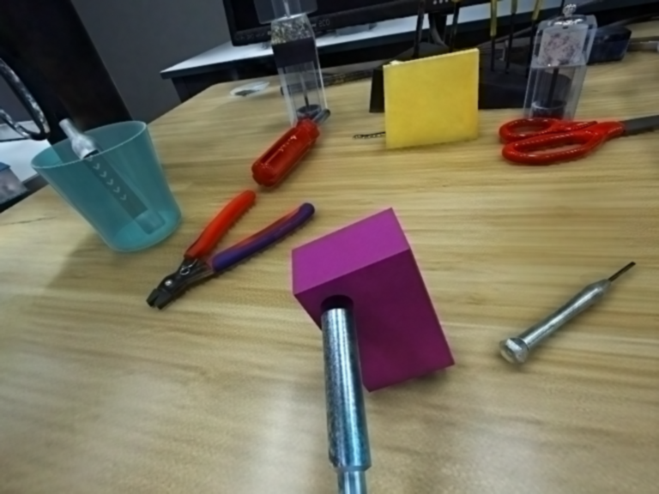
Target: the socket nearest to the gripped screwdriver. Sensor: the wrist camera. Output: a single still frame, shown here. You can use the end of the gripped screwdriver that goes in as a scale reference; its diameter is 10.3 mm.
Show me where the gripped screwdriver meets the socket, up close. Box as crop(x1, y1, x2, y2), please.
crop(250, 250, 420, 420)
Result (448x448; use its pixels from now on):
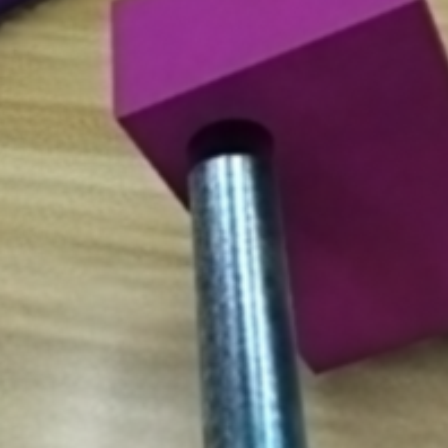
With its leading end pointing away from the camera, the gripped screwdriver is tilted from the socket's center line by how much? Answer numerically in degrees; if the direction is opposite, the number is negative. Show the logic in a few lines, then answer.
Leading end at (232,171)
20 mm back along its center line: (247,346)
If it were straight, that would be at (255,323)
The difference has a component of 27.6 px farther from the camera
At about 5.28 px/mm, that's 27.6 / 5.28 = 5.2 mm
Its back end leans asin(5.2 / 20) = 15° that way, so its leading end points closer to the camera
Final answer: -15
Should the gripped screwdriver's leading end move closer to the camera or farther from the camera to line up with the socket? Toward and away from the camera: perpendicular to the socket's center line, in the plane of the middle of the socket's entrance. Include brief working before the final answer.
Leading end at (232,171), socket at (230,150)
Gap along the axis ≈ 5.2 mm
Pushed straight in, it lands at (227,138)
Its miss has a component of 11.8 px closer to the camera
Scale that way ≈ 5.47 px/mm
Offset = 11.8 / 5.47 = 2.2 mm
Final answer: Farther
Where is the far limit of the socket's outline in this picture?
(235,178)
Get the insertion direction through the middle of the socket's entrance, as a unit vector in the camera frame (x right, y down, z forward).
[-0.10, -0.61, 0.78]
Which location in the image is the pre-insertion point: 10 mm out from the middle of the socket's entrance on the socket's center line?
(240,214)
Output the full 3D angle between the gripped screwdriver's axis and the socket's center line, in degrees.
16°
